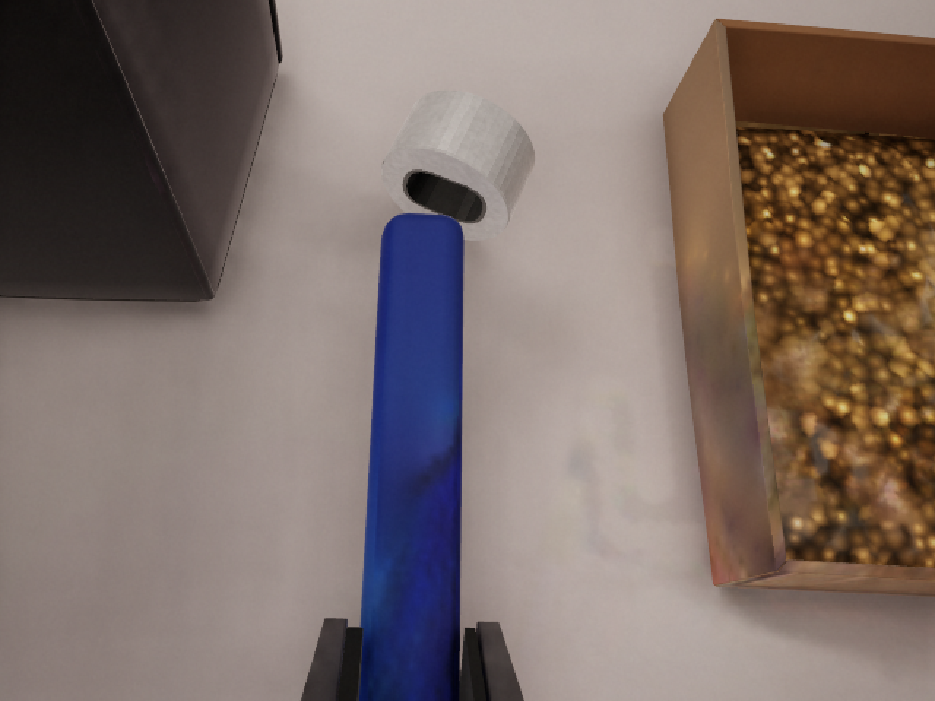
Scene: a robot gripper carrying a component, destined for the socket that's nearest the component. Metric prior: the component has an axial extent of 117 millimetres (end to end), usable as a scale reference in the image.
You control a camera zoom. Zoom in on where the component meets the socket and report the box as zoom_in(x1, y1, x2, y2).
zoom_in(170, 20, 650, 500)
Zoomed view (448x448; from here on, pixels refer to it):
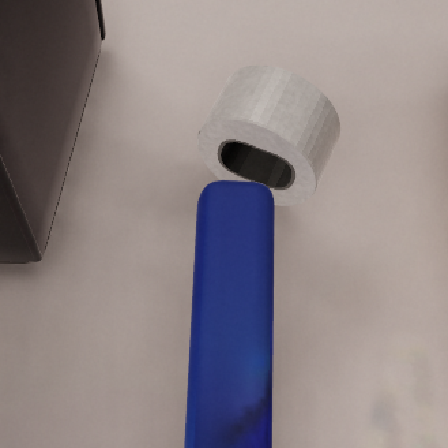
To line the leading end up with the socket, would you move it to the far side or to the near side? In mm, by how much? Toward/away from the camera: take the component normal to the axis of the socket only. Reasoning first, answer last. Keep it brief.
Leading end at x=236, y=185, socket at x=255, y=165
Gap along the axis ≈ 9.4 mm
Pushed straight in, it lands at x=250, y=157
Its miss has a component of 5.0 px to the near side
Scale that way ≈ 2.14 px/mm
Offset = 5.0 / 2.14 = 2.3 mm
So: far side, 2.3 mm
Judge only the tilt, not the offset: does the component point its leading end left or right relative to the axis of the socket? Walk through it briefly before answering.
Leading end at x=236, y=185
50 mm back along its center line: x=230, y=380
If it were straight, that would be at x=148, y=361
The difference has a component of 81.8 px right
At about 4.49 px/mm, that's 81.8 / 4.49 = 18.2 mm
Its tail end leans asin(18.2 / 50) = 21° that way, so its leading end points left
So: left
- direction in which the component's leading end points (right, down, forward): [0.01, -0.93, 0.36]
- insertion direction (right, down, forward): [0.37, -0.84, 0.39]
